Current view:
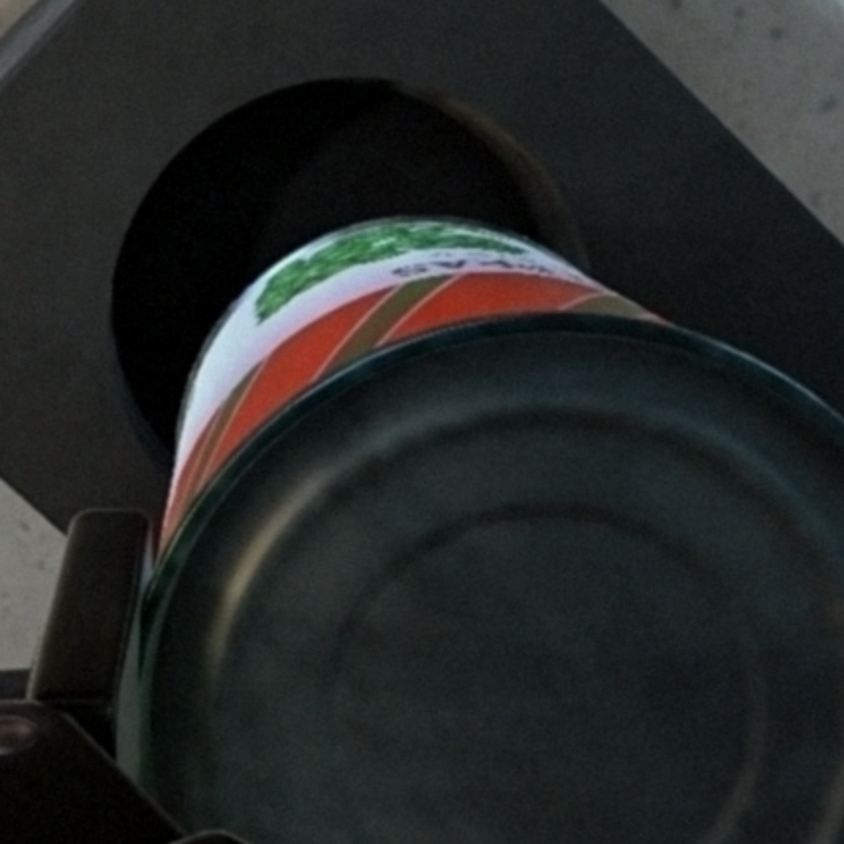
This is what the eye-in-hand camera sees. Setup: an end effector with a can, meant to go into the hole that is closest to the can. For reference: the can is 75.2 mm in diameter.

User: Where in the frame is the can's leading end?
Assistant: [418, 456]
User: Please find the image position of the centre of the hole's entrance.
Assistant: [354, 324]
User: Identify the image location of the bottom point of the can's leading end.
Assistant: [415, 689]
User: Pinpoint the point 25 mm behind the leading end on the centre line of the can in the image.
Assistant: [436, 496]
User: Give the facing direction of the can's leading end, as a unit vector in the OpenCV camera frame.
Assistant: [0.00, -0.14, 0.99]
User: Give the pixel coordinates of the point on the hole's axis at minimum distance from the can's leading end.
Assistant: [369, 338]
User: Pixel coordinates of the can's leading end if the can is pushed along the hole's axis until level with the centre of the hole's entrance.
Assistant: [400, 435]
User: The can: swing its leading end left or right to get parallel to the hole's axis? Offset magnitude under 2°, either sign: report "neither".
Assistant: Left
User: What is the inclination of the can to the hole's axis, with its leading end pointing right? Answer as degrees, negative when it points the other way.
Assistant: 4
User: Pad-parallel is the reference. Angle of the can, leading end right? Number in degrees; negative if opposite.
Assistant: 0
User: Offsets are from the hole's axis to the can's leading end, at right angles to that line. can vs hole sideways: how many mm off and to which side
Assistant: 7.9 mm, right
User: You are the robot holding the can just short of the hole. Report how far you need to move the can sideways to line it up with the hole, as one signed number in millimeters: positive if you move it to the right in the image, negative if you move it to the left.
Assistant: -7.9 mm
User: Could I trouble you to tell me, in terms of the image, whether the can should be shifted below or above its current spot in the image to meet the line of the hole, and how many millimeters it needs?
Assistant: Above, 18.6 mm
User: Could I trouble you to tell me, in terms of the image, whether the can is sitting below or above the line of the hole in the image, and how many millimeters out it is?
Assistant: Below, 18.6 mm
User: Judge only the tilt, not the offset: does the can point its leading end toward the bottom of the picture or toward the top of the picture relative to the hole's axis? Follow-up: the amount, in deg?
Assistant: 1° up
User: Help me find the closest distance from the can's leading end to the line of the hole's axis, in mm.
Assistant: 20.2
